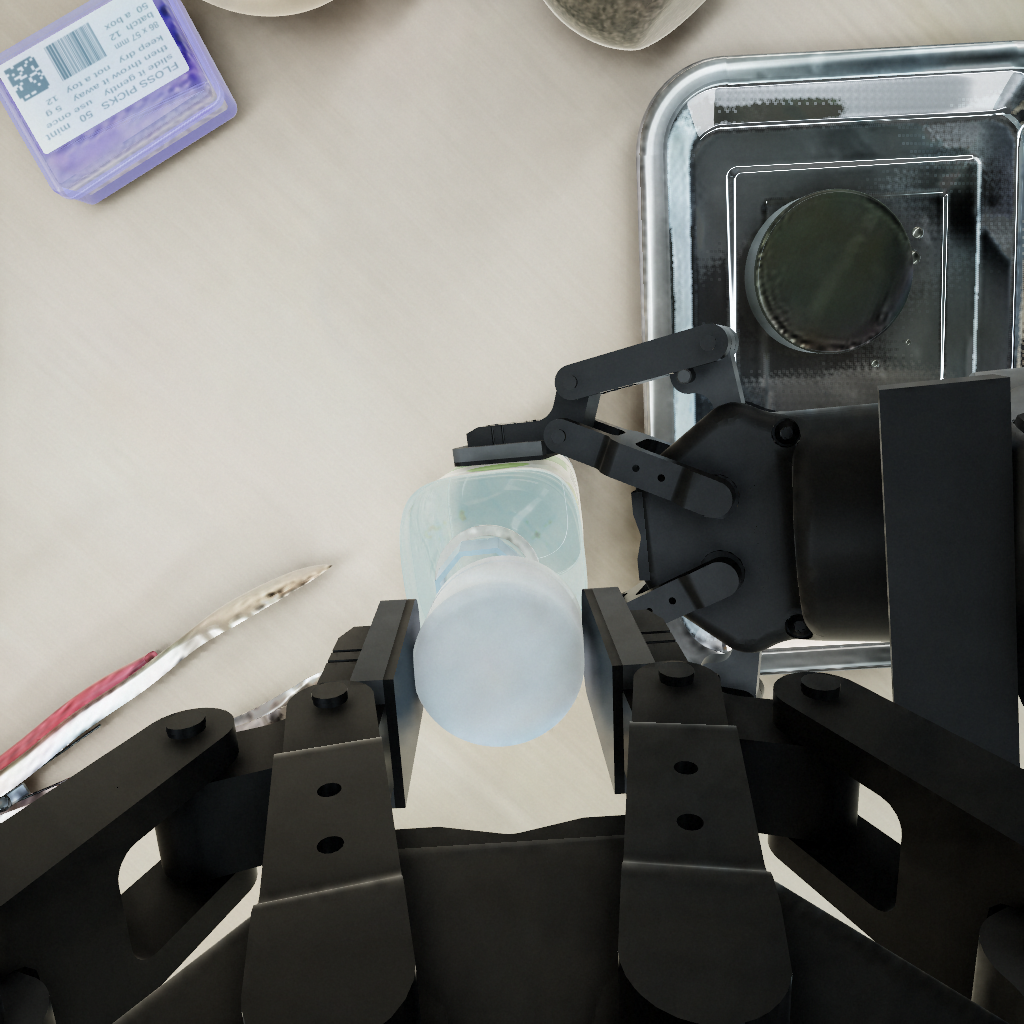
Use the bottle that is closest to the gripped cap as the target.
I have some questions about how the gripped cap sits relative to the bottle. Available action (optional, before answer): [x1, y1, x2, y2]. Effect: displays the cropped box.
[370, 400, 730, 760]
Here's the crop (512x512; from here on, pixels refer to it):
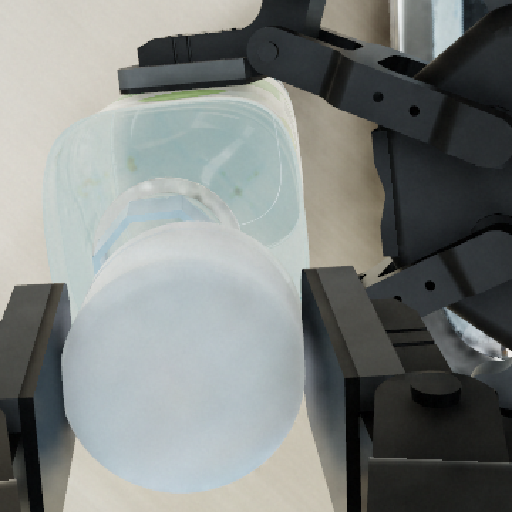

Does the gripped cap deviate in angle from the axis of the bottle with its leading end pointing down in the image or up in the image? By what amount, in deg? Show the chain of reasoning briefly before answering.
Leading end at (192,328)
20 mm back along its center line: (195,380)
If it were straight, that would be at (193,374)
The difference has a component of 6.2 px down in the image
At about 7.6 px/mm, that's 6.2 / 7.6 = 0.8 mm
Its back end leans asin(0.8 / 20) = 2° that way, so its leading end points up in the image
Answer: Up, 2°

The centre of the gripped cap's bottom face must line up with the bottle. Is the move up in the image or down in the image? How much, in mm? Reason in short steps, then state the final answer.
Leading end at (192,328), bottle at (161,277)
Gap along the axis ≈ 56.9 mm
Pushed straight on, it lands at (189,243)
Its miss has a component of 34.3 px up in the image
Scale that way ≈ 5.05 px/mm
Offset = 34.3 / 5.05 = 6.8 mm
Answer: Down, 6.8 mm

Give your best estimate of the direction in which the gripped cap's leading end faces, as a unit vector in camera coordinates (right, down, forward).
[-0.03, -0.18, 0.98]

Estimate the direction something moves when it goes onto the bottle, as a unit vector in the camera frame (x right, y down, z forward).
[-0.02, -0.14, 0.99]

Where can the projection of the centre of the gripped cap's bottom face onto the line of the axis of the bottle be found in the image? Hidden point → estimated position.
(155,374)
